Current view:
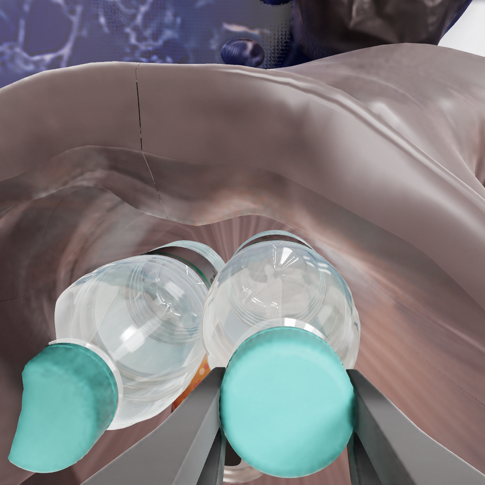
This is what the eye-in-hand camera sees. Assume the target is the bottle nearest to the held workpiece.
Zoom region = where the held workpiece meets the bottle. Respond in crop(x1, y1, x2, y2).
crop(220, 235, 470, 485)
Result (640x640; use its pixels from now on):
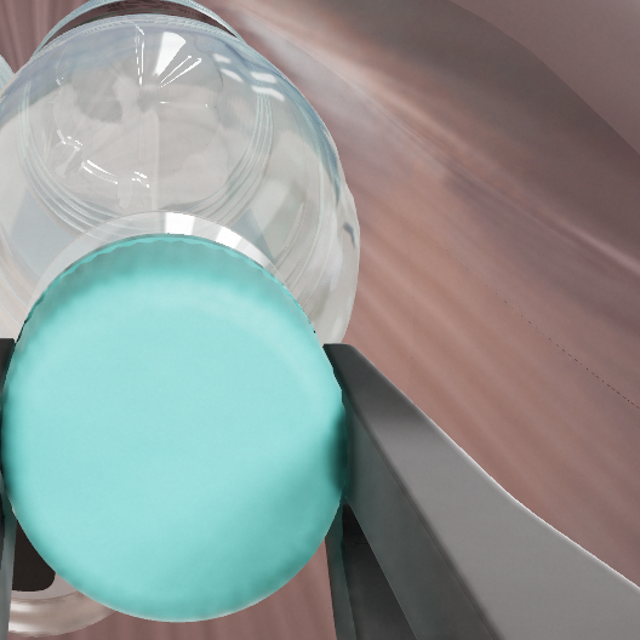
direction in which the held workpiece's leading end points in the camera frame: [0.07, 0.01, 1.00]
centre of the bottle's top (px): (161, 352)
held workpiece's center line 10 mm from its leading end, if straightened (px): (170, 435)
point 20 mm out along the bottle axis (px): (168, 431)
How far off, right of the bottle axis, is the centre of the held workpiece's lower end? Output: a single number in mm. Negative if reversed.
0.2
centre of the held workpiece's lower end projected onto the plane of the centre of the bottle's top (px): (161, 334)
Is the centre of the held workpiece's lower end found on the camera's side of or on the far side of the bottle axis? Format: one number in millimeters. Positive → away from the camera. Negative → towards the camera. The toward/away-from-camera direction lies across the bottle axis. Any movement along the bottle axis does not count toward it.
-2.0
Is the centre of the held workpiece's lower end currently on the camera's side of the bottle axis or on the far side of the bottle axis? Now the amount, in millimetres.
2.0 mm to the camera's side
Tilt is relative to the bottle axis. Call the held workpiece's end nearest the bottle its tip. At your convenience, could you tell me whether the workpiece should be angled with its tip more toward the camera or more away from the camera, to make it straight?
Toward
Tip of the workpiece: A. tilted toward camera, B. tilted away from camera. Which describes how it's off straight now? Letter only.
B
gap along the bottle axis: 15.2 mm
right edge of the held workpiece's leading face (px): (326, 379)
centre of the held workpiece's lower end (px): (166, 389)
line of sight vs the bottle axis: 21 deg
